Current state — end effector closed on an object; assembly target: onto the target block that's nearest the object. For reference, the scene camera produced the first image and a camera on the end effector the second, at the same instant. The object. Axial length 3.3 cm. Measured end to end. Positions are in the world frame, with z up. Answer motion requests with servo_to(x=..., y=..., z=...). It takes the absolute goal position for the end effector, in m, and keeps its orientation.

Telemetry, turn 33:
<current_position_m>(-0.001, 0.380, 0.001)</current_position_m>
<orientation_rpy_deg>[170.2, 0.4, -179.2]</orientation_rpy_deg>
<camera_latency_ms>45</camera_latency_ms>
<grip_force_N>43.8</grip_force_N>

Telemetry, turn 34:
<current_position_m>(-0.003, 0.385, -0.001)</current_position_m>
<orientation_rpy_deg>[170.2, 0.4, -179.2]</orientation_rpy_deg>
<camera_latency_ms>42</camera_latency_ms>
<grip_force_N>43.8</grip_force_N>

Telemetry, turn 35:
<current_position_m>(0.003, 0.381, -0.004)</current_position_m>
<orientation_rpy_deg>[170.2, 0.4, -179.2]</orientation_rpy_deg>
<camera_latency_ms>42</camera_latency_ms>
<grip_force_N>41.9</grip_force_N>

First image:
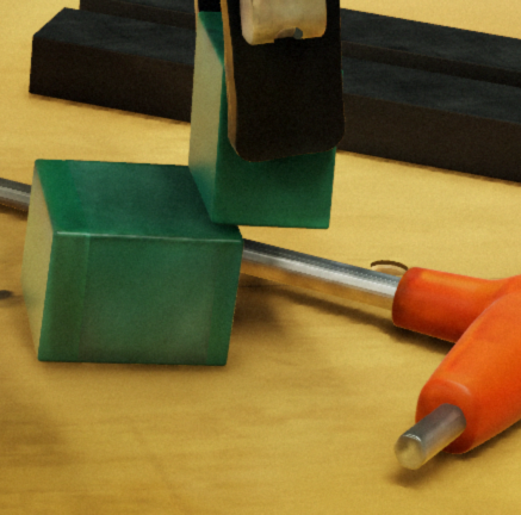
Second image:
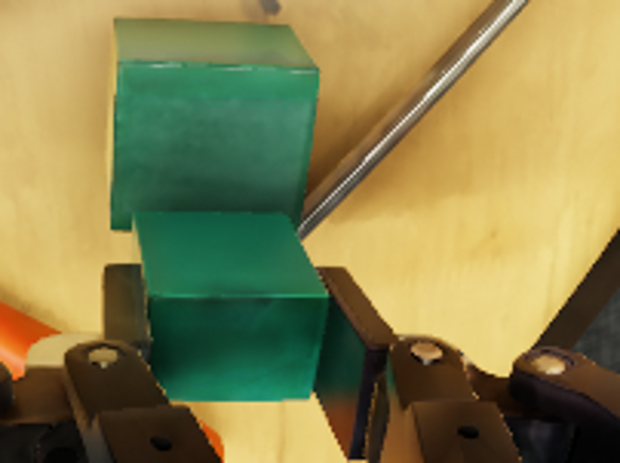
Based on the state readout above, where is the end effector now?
(0.003, 0.381, -0.004)
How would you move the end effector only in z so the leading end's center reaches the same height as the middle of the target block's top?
servo_to(x=0.003, y=0.381, z=-0.004)
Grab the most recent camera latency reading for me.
42 ms
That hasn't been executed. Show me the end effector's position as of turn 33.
(-0.001, 0.380, 0.001)
